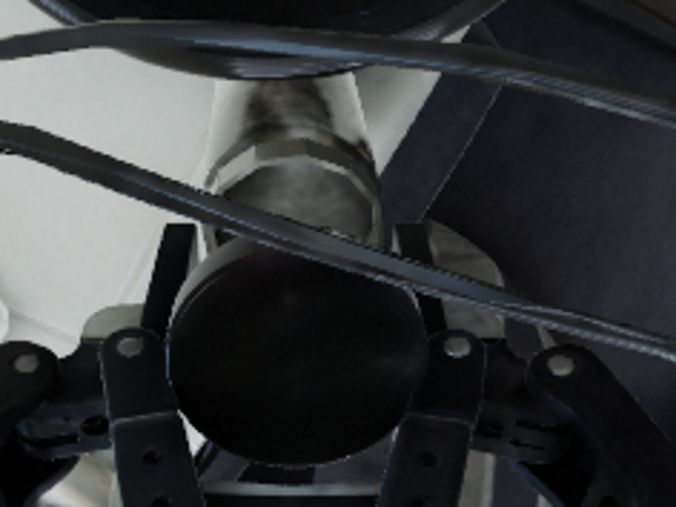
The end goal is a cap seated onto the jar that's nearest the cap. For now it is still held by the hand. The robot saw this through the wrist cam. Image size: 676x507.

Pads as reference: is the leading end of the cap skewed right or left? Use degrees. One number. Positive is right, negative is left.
-2
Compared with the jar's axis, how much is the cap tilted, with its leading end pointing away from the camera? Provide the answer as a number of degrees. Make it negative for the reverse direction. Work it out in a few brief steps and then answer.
If it were straight, the cap would be seen about 40° from end-on
It's seen about 30° from end-on
Its tail end leans 40 - 30 = 10° towards the camera, so its leading end points away from the camera
=> 10
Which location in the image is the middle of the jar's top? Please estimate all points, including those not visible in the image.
[293, 235]
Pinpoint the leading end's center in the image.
[295, 336]
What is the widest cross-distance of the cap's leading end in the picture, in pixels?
250 px
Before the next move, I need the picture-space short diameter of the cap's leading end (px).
211 px
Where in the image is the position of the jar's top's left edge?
[201, 238]
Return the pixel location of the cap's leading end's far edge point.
[300, 435]
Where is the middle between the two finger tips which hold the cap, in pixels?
[295, 254]
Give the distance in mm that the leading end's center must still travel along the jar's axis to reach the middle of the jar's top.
33.3 mm
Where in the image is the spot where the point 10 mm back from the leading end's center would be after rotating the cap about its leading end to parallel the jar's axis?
[297, 374]
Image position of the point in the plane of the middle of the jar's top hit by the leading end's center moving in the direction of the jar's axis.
[291, 235]
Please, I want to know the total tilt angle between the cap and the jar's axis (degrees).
10°
